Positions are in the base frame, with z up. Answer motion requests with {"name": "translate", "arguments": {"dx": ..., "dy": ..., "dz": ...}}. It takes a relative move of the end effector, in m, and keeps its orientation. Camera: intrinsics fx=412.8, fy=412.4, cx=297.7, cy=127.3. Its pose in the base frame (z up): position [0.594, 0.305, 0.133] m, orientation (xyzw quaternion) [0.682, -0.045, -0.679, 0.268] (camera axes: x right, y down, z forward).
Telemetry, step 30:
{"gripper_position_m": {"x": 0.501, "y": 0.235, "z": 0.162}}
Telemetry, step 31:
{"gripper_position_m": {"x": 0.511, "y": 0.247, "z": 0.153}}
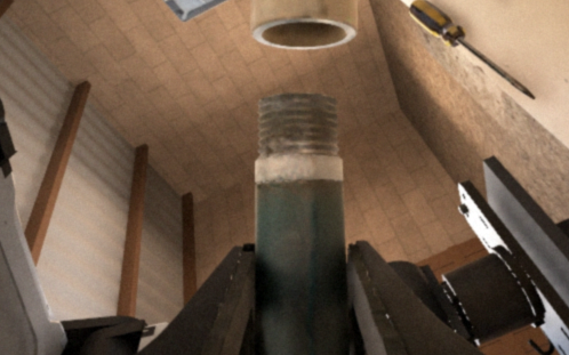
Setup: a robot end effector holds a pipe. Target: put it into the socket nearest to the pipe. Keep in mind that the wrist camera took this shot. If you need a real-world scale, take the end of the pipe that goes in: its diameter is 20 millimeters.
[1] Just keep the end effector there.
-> {"name": "translate", "arguments": {"dx": 0.000, "dy": 0.000, "dz": 0.000}}
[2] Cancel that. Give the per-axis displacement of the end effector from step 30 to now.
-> {"x": 0.010, "y": 0.012, "z": -0.009}
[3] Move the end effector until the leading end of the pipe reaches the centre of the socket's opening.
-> {"name": "translate", "arguments": {"dx": -0.008, "dy": 0.013, "dz": -0.009}}
